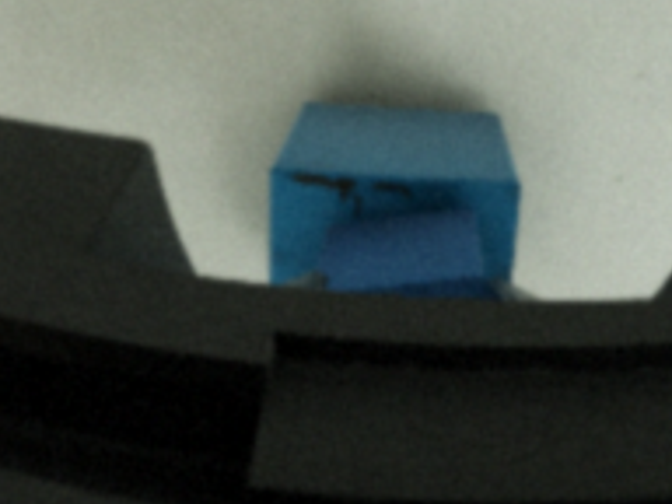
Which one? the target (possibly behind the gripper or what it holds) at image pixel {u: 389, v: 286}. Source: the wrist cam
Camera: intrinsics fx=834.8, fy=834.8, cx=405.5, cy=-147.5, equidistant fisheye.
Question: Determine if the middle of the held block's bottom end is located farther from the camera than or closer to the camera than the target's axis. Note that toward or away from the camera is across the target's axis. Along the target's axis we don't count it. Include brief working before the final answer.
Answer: Leading end at (410, 278), target at (389, 286)
Gap along the axis ≈ 0.4 mm
Pushed straight on, it lands at (410, 277)
Its miss has a component of 9.8 px closer to the camera
Scale that way ≈ 4.12 px/mm
Offset = 9.8 / 4.12 = 2.4 mm
Final answer: Closer

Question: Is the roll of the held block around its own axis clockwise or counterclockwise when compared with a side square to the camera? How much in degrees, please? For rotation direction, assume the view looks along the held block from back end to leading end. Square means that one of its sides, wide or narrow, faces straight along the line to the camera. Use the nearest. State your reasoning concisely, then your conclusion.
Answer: Across its leading end, its midline runs from (339, 286) to (481, 269)
Square to the camera, that would run from (338, 275) to (482, 280)
So it's rolled about 10° counterclockwise
Final answer: 10° counterclockwise

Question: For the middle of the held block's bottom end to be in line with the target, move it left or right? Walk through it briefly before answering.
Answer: Leading end at (410, 278), target at (389, 286)
Gap along the axis ≈ 0.4 mm
Pushed straight on, it lands at (410, 277)
Its miss has a component of 20.7 px right
Scale that way ≈ 4.91 px/mm
Offset = 20.7 / 4.91 = 4.2 mm
Final answer: Left

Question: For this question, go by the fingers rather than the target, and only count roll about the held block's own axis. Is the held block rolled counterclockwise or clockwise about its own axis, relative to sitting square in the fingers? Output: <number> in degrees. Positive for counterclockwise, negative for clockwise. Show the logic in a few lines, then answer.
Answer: Across its leading end, its midline runs from (339, 286) to (481, 269)
Square in the fingers, that would run from (338, 273) to (482, 282)
So it's rolled about 12° counterclockwise
Final answer: 12

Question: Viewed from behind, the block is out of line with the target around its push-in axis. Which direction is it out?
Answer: Counterclockwise

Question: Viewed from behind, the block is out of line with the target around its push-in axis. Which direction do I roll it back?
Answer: Clockwise
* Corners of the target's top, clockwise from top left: (268, 167), (523, 183), (500, 385), (267, 371)
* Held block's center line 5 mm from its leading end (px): (409, 290)
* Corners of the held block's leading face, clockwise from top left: (327, 224), (473, 206), (490, 327), (351, 343)
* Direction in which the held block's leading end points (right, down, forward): [0.02, 0.00, 1.00]
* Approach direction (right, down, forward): [0.02, 0.01, 1.00]
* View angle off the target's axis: 29°
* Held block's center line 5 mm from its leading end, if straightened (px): (409, 290)
